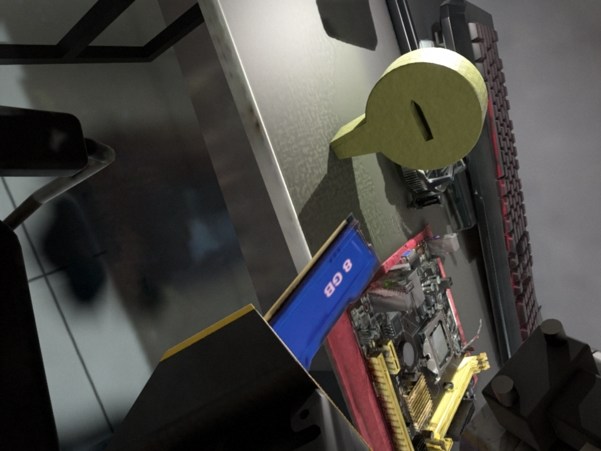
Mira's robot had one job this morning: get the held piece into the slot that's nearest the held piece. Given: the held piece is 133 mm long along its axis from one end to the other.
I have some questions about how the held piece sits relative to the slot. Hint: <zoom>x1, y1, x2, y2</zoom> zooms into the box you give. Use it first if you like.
<zoom>210, 0, 570, 360</zoom>
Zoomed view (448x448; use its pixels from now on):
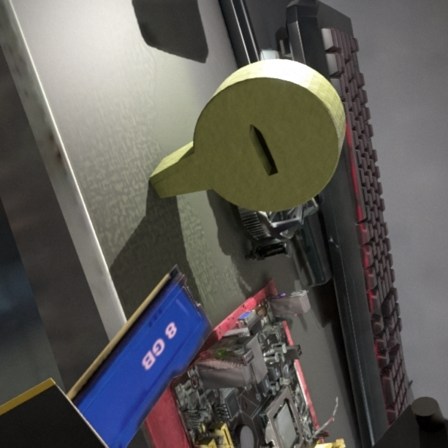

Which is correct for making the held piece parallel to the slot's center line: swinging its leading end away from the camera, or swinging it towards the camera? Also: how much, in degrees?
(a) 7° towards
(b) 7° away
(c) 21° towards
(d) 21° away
b

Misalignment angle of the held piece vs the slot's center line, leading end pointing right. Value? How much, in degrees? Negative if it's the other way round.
9
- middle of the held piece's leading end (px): (192, 296)
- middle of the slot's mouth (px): (262, 150)
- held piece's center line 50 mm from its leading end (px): (127, 382)
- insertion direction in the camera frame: [0.40, -0.61, 0.69]
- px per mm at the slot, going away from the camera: 1.6
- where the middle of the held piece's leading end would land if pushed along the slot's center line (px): (262, 149)
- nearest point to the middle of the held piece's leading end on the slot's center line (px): (193, 296)
